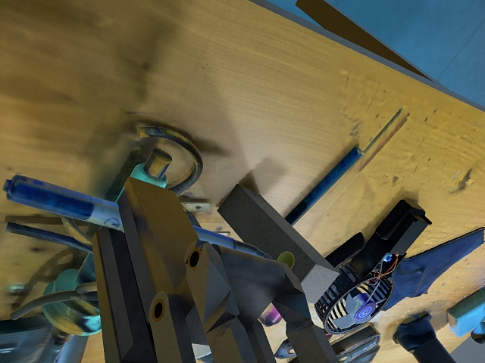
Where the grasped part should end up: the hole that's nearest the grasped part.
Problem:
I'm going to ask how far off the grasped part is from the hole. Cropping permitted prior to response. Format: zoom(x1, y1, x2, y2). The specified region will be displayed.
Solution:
zoom(250, 210, 350, 310)
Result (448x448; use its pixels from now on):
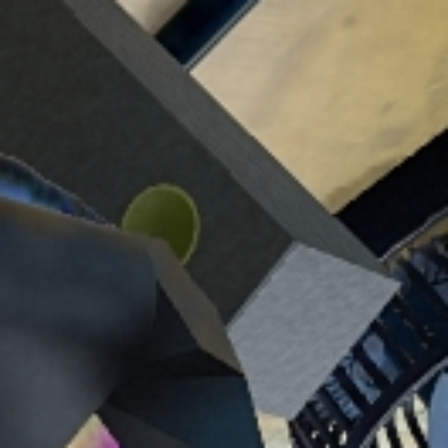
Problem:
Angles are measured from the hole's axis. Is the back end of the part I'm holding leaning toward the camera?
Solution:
No.
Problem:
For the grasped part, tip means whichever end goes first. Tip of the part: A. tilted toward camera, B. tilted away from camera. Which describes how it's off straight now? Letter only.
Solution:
A
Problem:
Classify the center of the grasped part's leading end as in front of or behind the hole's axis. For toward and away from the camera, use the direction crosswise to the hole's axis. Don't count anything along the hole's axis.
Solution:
In front
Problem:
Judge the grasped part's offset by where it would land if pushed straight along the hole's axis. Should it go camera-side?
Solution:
No.
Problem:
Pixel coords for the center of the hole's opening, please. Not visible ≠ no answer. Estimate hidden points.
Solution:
[159, 231]
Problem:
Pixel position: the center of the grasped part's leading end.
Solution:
[111, 230]
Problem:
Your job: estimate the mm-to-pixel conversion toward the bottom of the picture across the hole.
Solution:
8.5
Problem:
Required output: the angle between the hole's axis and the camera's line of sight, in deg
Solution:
36 degrees
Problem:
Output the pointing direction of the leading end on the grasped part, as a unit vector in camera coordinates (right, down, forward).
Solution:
[0.77, 0.31, 0.56]
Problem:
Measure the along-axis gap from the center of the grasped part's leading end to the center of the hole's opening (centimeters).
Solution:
2.0 cm
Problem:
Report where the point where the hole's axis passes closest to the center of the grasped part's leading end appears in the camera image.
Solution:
[60, 194]
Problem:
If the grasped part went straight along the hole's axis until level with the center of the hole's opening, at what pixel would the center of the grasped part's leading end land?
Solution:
[210, 265]
